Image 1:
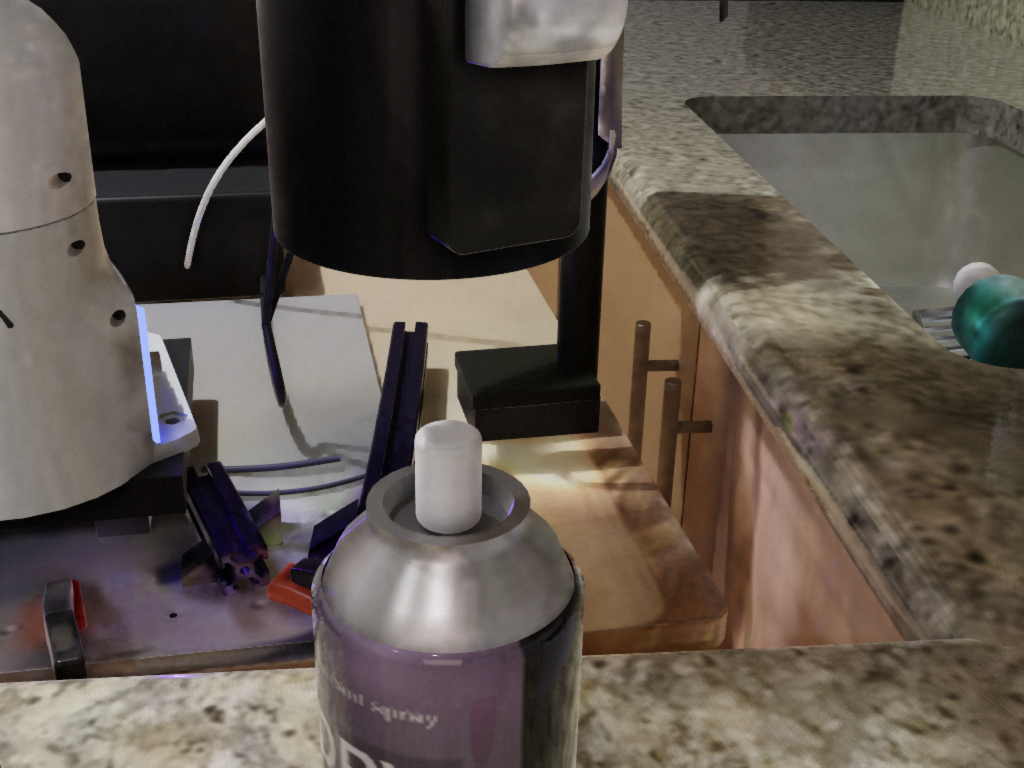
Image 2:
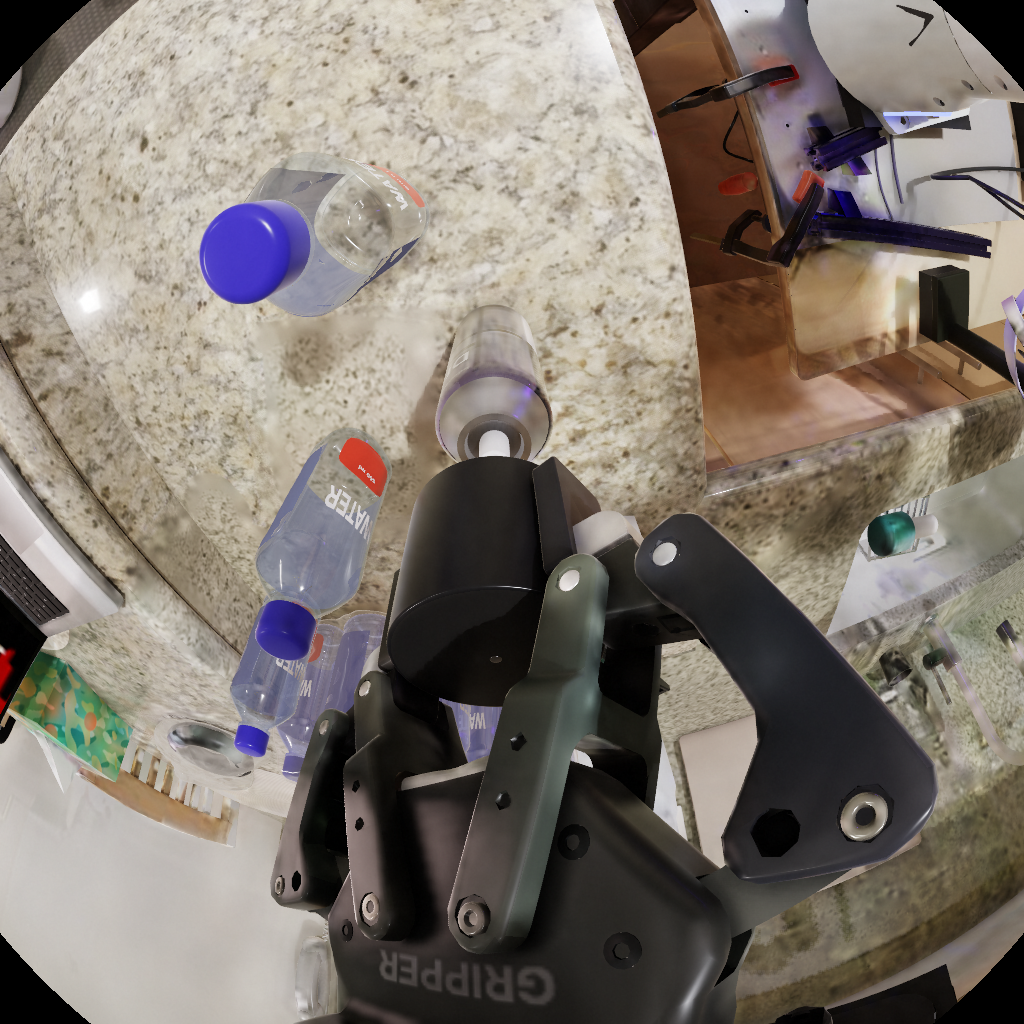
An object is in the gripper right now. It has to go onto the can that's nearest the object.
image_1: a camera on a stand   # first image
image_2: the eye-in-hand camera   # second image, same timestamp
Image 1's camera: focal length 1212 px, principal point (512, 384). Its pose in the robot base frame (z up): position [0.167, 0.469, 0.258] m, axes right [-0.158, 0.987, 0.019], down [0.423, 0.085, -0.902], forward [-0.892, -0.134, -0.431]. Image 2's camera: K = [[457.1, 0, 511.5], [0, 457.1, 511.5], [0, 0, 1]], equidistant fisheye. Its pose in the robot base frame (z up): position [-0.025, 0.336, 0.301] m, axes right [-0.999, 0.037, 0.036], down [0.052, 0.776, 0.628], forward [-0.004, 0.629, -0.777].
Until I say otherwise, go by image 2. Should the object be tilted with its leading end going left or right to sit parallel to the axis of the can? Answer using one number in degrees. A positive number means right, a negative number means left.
-1
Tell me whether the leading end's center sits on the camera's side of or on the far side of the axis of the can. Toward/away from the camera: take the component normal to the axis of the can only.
Camera's side
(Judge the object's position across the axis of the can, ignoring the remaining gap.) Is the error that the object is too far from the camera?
No
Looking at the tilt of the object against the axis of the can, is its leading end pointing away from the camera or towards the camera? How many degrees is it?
0°
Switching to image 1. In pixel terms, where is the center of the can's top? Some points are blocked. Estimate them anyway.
(448, 432)
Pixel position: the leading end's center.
(432, 224)
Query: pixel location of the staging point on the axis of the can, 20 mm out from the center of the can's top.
(447, 328)
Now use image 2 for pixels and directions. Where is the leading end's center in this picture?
(495, 527)
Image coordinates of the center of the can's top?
(494, 465)
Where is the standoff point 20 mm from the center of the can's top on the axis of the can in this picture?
(494, 497)
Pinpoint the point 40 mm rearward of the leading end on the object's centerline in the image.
(496, 634)
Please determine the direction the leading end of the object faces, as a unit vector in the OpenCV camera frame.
[-0.03, -0.63, 0.78]
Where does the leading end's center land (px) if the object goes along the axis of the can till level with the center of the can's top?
(494, 460)
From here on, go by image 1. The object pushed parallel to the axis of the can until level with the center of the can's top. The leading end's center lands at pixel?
(434, 430)
